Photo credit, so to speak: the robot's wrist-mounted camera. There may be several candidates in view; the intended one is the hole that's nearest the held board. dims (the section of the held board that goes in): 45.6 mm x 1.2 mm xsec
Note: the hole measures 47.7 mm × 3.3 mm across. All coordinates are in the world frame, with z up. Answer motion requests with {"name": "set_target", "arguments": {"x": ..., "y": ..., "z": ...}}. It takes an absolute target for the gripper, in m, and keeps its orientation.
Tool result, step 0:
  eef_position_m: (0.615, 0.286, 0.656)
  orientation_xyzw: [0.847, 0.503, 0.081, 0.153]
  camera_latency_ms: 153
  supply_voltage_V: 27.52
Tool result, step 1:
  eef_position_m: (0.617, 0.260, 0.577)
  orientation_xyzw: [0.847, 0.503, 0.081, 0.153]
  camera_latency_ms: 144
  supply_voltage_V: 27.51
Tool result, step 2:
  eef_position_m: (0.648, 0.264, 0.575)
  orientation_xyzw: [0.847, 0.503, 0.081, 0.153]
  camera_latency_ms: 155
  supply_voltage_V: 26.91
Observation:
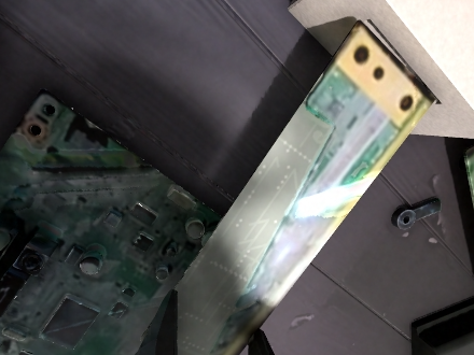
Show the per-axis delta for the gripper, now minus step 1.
(0.031, 0.004, -0.002)
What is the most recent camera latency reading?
155 ms
